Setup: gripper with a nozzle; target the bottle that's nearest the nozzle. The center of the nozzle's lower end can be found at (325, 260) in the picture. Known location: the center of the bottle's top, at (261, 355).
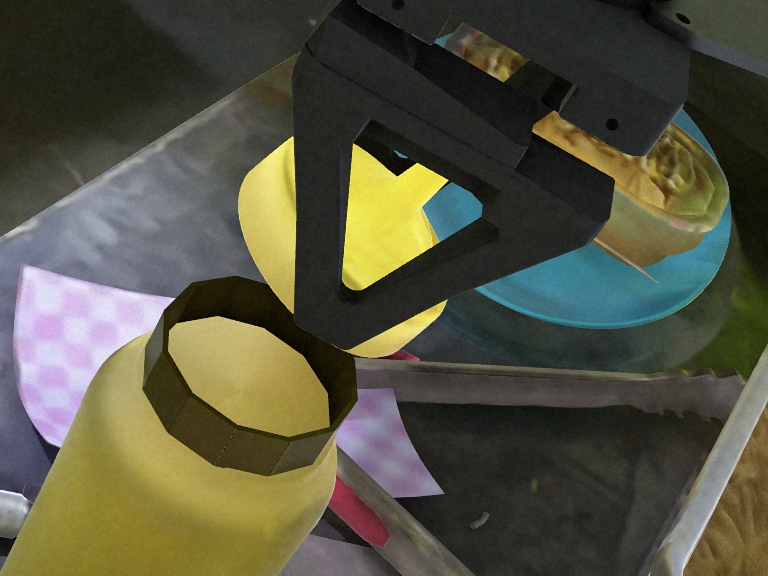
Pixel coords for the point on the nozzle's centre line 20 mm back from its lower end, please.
(380, 215)
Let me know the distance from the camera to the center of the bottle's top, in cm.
35.9 cm
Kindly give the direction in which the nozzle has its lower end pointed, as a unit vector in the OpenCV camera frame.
[-0.68, 0.53, 0.51]
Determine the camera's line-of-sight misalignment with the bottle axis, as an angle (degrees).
47
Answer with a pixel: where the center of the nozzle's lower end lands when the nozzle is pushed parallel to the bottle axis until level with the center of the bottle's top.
(304, 294)
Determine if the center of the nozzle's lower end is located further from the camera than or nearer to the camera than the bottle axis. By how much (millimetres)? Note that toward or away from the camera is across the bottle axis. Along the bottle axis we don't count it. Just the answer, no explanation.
26.9 mm further
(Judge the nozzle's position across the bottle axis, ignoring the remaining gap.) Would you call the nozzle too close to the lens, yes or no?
No
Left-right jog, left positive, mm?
1.5 mm
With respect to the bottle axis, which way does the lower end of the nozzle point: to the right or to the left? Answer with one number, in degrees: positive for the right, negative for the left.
-17
